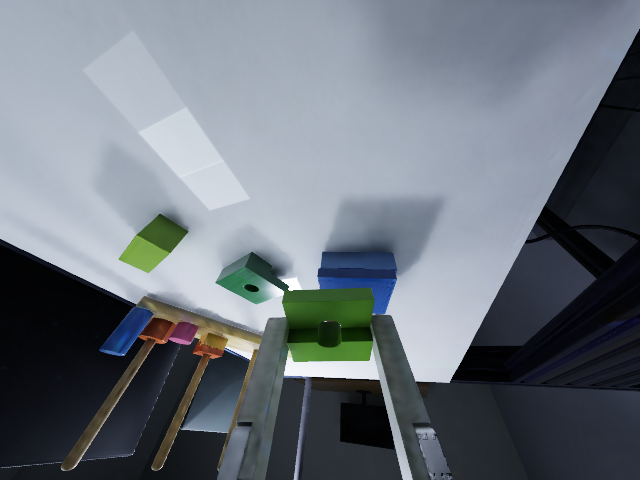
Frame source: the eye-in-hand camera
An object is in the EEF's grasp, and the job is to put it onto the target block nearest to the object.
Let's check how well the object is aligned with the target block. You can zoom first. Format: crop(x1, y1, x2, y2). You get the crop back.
crop(170, 130, 460, 420)
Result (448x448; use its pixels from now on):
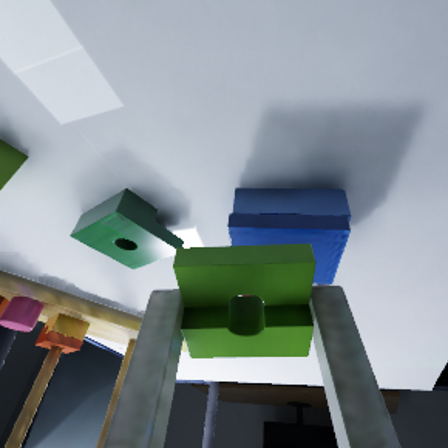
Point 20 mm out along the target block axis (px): (286, 289)
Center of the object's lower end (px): (245, 286)
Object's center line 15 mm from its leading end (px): (246, 315)
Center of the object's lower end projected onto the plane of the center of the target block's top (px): (248, 228)
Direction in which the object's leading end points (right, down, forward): [0.01, -0.57, 0.82]

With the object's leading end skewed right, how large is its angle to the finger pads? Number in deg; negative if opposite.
0

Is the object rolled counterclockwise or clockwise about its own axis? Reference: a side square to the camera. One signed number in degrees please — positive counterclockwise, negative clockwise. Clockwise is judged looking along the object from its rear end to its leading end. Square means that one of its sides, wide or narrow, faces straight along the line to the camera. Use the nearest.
1
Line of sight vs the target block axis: 62°
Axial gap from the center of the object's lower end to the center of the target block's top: 34 mm

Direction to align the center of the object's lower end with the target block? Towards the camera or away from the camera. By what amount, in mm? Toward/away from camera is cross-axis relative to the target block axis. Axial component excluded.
Away, 34 mm

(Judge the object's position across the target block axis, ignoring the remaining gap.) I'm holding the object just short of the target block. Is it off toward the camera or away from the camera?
It's off toward the camera.

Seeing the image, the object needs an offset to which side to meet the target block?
The right

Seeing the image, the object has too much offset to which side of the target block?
The left
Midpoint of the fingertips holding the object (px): (245, 296)
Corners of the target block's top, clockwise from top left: (226, 226), (351, 229), (332, 284), (236, 279)

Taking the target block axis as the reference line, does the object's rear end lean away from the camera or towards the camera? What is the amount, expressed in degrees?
Towards, 10°

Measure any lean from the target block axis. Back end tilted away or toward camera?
toward

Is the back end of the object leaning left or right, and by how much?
Right, 5°

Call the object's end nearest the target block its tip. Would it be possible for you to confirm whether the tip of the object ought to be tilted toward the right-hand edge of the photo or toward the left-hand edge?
It ought to be tilted toward the right-hand edge.
